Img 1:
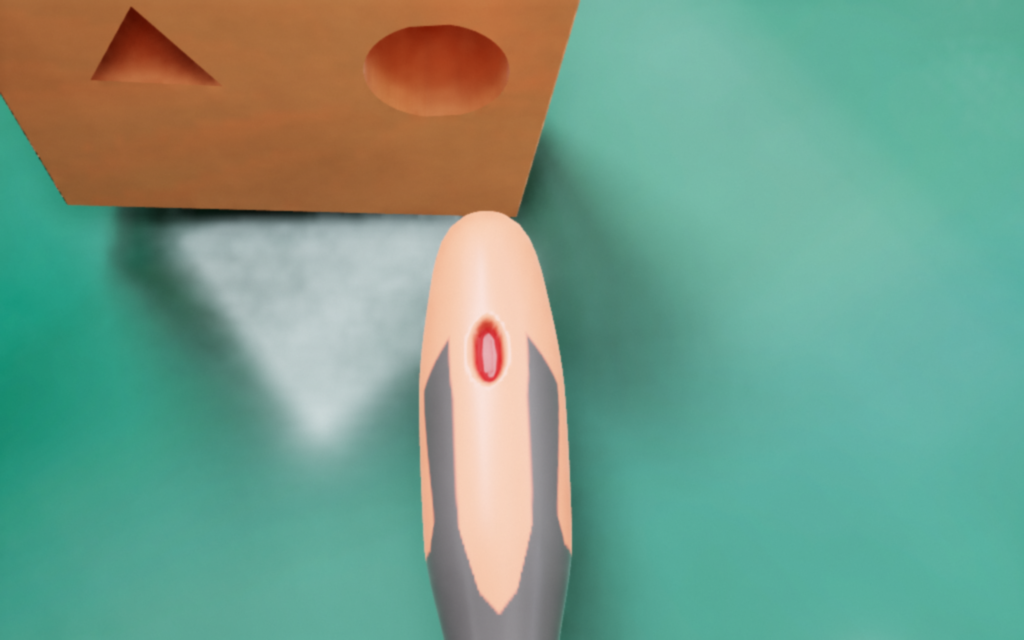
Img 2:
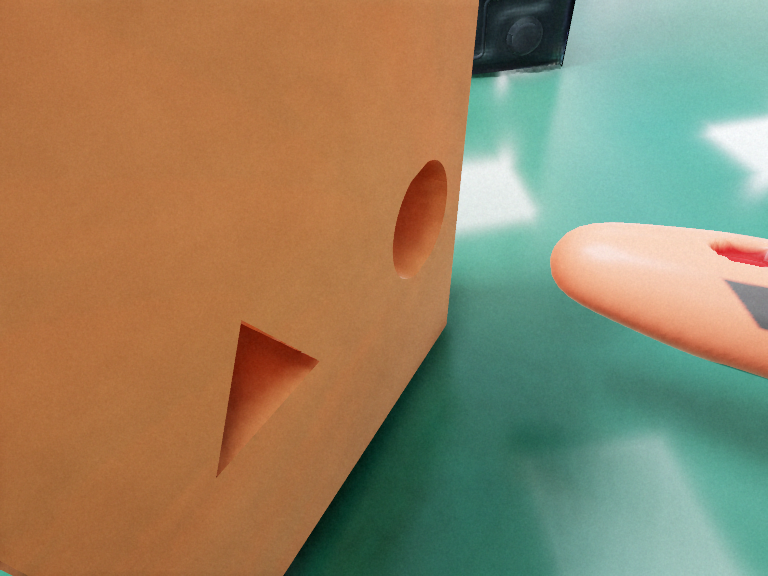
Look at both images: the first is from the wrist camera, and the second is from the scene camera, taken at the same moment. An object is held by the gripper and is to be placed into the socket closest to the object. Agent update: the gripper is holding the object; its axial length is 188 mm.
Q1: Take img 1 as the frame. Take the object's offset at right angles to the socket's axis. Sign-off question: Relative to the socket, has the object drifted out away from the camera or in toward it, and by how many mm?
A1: Out away from the camera, 5.5 mm
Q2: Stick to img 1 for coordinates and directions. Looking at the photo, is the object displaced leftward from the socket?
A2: No
